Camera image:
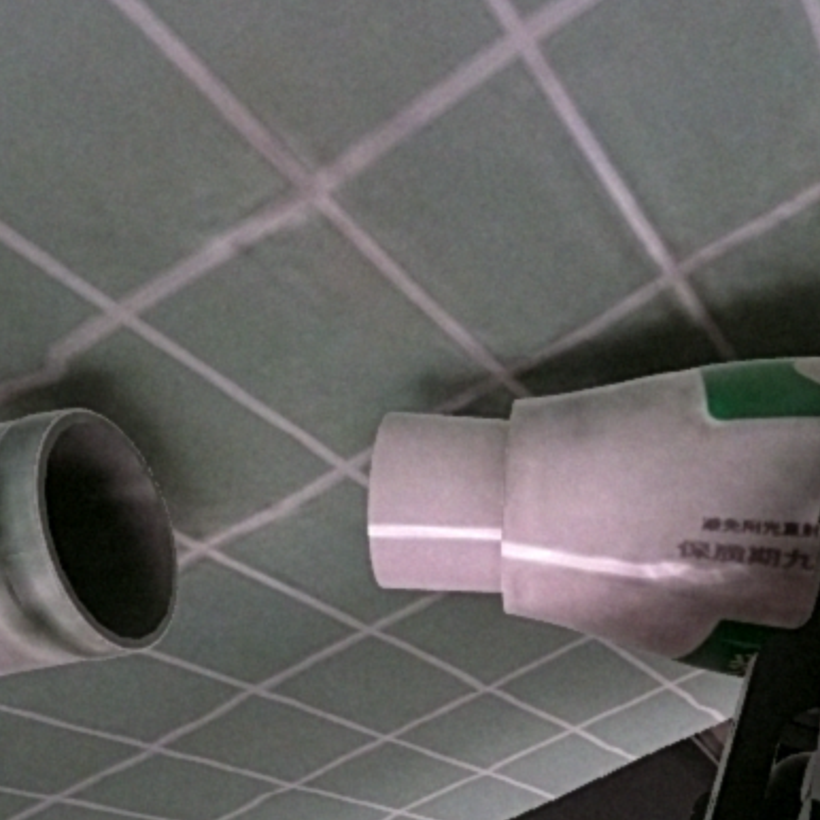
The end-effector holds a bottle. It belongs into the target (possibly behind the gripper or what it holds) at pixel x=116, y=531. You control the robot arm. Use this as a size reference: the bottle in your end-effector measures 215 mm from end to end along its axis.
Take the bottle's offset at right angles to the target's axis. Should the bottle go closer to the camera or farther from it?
Closer
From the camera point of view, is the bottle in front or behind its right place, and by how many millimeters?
Behind, 9 mm
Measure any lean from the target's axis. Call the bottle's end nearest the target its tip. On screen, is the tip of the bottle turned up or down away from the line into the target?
up
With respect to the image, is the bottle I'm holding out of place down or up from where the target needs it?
down
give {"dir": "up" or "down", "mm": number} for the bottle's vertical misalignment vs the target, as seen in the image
{"dir": "down", "mm": 3}
